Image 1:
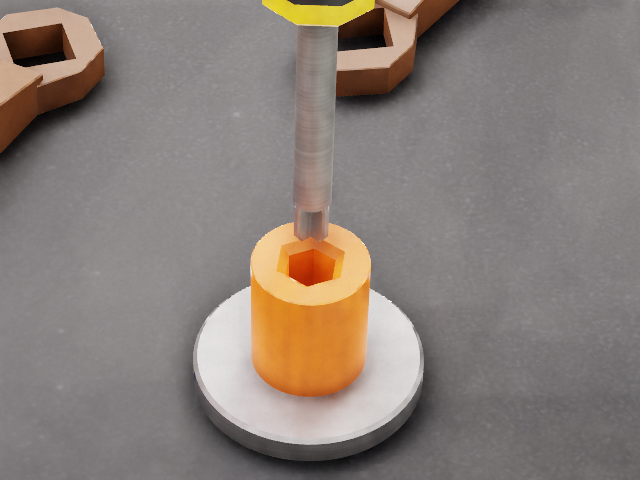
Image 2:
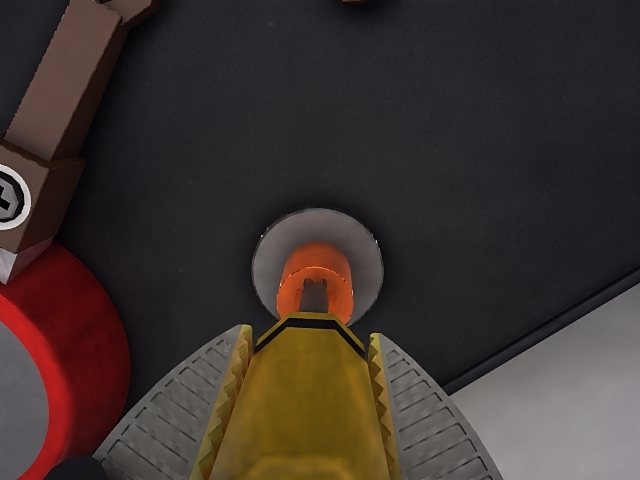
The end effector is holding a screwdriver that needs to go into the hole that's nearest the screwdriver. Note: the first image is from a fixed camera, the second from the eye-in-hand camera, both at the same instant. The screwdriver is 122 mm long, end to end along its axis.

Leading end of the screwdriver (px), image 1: (311, 234)
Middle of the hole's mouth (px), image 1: (310, 261)
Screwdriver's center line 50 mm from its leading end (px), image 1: (316, 54)
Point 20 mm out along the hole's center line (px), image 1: (312, 198)
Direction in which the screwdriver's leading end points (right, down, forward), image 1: [-0.03, 0.79, 0.61]
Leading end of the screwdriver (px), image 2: (315, 287)
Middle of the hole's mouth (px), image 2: (315, 303)
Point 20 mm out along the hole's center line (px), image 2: (313, 328)
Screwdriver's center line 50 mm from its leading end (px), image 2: (311, 338)
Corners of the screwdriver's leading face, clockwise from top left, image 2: (305, 276), (326, 277), (325, 298), (304, 297)
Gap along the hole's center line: 2.0 mm
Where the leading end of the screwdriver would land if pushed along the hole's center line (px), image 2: (315, 285)
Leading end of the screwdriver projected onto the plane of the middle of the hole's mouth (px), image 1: (310, 240)
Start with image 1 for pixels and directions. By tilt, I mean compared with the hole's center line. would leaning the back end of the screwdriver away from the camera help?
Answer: no
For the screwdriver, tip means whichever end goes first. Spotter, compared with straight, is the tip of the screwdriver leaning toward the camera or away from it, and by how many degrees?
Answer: Toward the camera, 6.4°
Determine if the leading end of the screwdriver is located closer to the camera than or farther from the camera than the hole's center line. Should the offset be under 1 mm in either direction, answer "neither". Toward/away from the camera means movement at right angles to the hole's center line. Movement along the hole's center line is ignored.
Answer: Farther
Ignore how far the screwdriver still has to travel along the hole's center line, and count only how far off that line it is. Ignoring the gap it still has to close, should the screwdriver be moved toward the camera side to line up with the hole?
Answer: Yes
